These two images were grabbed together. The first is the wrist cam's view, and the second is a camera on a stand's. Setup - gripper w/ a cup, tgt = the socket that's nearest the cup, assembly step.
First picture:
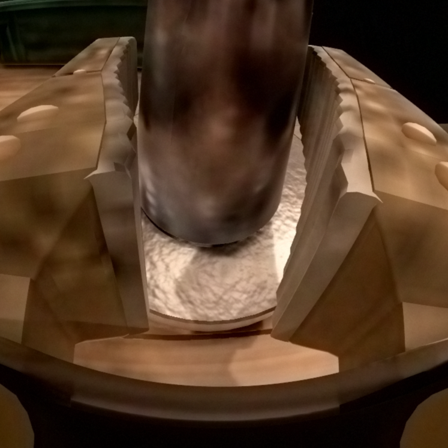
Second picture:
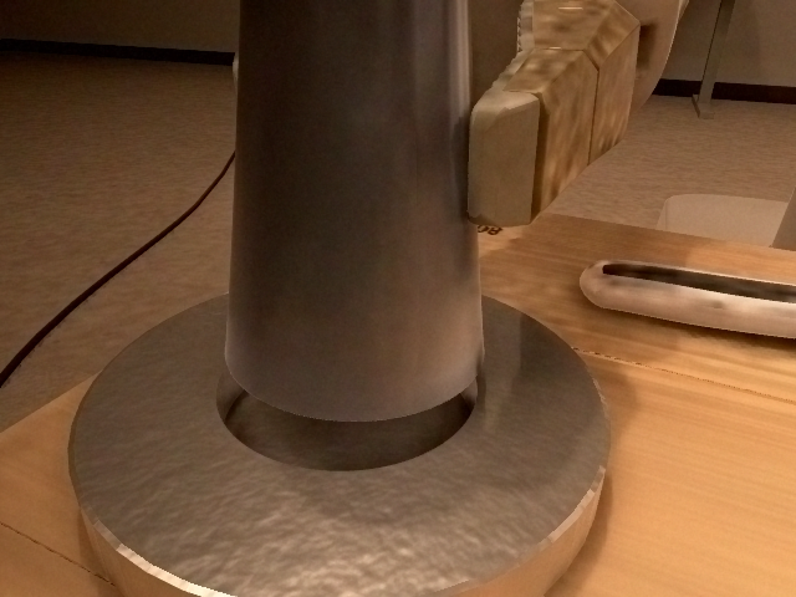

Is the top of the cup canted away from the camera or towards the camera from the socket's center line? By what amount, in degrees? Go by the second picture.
1° away

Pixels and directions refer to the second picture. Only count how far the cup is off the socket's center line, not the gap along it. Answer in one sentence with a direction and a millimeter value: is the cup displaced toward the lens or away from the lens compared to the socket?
It is displaced 3.4 mm away from the lens.

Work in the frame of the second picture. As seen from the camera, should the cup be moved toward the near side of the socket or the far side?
near

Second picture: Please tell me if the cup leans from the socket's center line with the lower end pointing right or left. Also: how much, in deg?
1° left

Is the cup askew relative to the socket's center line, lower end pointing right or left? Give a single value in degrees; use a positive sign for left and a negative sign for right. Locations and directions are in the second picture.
+1
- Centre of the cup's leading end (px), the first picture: (209, 177)
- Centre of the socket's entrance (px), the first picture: (207, 183)
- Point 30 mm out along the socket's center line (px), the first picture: (213, 143)
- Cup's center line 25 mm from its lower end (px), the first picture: (213, 142)
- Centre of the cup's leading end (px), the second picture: (356, 343)
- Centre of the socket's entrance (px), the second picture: (348, 379)
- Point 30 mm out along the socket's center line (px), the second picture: (346, 288)
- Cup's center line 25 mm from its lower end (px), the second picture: (356, 265)
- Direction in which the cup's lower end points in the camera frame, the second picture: [-0.04, 0.90, 0.44]
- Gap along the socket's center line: 10.3 mm
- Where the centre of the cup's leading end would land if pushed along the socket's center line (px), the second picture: (356, 372)
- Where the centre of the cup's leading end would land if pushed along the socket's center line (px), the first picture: (207, 189)
